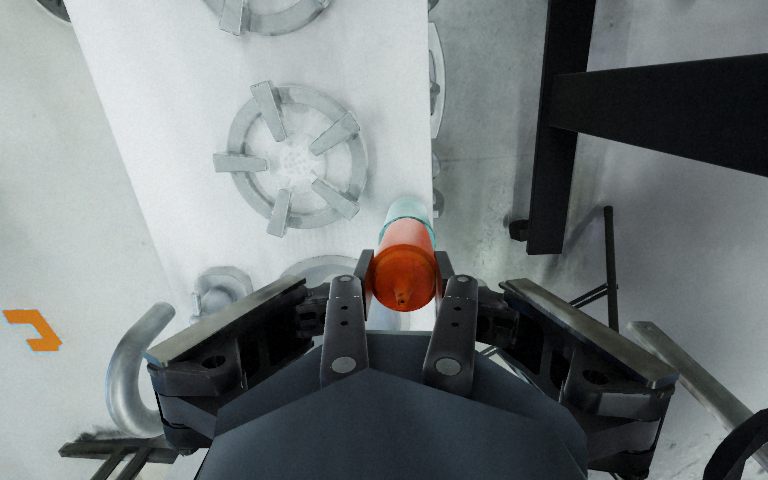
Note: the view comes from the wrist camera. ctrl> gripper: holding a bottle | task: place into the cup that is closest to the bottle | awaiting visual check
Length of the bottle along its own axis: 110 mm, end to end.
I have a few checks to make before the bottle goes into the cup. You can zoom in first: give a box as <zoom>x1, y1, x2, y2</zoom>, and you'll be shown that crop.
<zoom>290, 160, 550, 420</zoom>
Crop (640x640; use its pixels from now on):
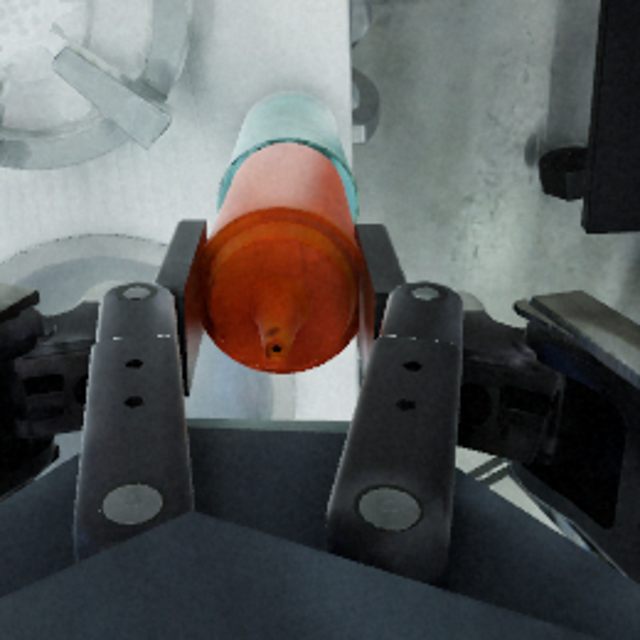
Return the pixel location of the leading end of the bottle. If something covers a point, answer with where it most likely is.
(287, 199)
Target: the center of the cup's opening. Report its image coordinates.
(287, 206)
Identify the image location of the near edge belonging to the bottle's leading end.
(288, 142)
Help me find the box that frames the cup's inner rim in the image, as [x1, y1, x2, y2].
[219, 142, 356, 266]
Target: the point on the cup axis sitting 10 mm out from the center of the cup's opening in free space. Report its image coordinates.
(287, 218)
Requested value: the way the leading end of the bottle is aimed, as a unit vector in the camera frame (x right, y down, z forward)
[0.08, -0.22, 0.97]
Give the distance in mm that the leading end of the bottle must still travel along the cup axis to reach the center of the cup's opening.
26.7 mm
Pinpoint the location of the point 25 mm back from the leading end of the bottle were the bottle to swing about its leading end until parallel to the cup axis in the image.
(286, 236)
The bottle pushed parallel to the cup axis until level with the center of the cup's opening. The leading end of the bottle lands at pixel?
(287, 166)
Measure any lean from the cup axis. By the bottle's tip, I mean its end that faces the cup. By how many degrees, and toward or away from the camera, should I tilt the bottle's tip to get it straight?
11 degrees, toward the camera.
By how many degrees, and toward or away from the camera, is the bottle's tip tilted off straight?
11 degrees, away from the camera.
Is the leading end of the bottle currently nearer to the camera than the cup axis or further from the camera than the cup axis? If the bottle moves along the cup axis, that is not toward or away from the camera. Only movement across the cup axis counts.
nearer
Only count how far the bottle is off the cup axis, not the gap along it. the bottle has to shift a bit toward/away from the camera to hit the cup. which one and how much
away, 14.1 mm
